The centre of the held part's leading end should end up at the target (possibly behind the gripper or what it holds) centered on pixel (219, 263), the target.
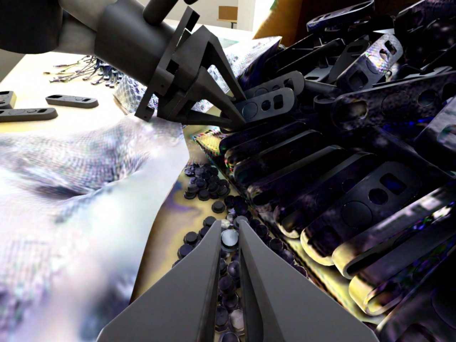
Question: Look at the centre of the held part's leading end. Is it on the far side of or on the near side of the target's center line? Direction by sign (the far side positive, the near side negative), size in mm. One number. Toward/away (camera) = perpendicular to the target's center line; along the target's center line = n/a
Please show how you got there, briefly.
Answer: Bottom at (229, 241), target at (219, 263)
Gap along the axis ≈ 32.7 mm
Pushed straight on, it lands at (227, 268)
Its miss has a component of 4.4 px to the near side
Scale that way ≈ 1.44 px/mm
Offset = 4.4 / 1.44 = 3.1 mm
Final answer: -3.1
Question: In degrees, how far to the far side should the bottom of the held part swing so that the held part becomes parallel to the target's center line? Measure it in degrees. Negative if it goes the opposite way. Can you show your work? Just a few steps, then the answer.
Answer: If it were straight, the held part would be seen about 33° from end-on
It's seen about 20° from end-on
Its tail end leans 33 - 20 = 13° to the near side, so its bottom points to the far side
Final answer: -13
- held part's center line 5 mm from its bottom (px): (229, 237)
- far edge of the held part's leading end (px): (230, 230)
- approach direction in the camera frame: [-0.05, 0.79, 0.61]
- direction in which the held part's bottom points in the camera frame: [-0.03, 0.63, 0.77]
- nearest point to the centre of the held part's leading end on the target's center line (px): (220, 235)
